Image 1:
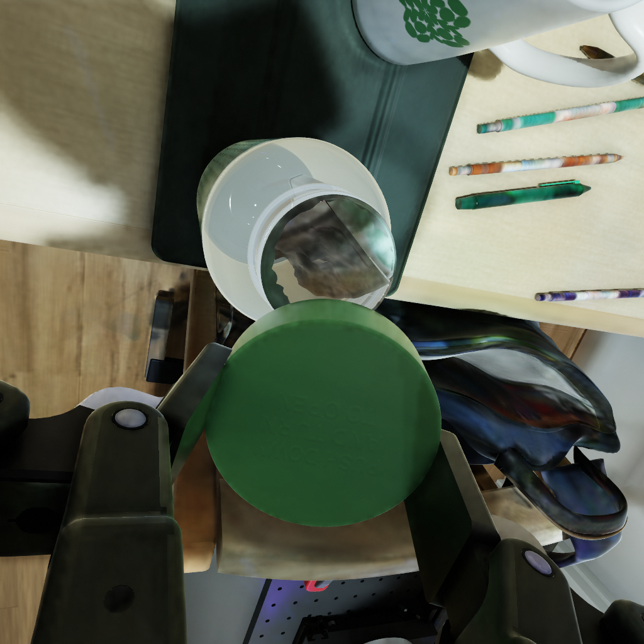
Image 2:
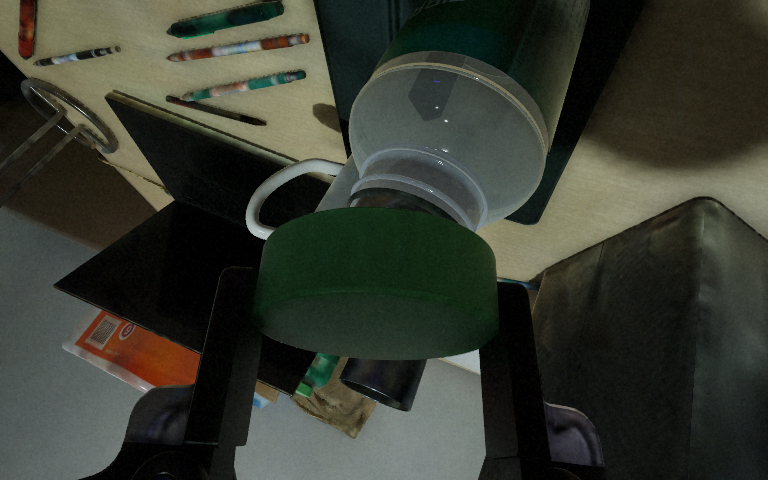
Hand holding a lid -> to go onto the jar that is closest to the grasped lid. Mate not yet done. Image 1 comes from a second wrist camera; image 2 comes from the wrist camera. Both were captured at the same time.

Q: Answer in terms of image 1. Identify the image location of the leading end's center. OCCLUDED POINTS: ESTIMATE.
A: [323, 398]
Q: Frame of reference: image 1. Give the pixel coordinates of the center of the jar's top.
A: [333, 268]
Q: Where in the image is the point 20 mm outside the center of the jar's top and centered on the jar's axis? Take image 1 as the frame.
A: [355, 287]
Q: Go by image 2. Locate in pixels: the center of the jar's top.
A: [404, 233]
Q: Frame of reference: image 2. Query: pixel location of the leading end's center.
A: [379, 267]
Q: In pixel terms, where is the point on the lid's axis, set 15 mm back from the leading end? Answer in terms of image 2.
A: [375, 321]
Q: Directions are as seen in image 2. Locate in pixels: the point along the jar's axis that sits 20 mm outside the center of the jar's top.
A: [384, 279]
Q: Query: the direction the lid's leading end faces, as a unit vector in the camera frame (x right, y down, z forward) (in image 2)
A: [0.05, -0.88, 0.47]
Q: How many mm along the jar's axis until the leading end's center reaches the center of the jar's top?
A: 30 mm
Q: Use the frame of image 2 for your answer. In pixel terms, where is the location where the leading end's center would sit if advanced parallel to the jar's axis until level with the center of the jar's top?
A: [417, 183]
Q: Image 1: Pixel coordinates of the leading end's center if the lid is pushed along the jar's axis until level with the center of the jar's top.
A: [298, 351]
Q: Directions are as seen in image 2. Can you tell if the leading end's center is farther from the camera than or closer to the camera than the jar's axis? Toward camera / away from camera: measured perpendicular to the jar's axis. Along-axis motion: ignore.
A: closer
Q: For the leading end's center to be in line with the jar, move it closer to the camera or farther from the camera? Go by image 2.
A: farther
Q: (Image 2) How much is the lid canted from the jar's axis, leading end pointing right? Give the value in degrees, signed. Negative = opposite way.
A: -19
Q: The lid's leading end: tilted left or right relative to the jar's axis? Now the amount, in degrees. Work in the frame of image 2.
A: left, 19°
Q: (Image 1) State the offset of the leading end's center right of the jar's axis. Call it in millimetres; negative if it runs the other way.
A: -13
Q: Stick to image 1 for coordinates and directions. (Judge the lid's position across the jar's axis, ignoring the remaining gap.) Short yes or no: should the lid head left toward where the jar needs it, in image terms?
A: No
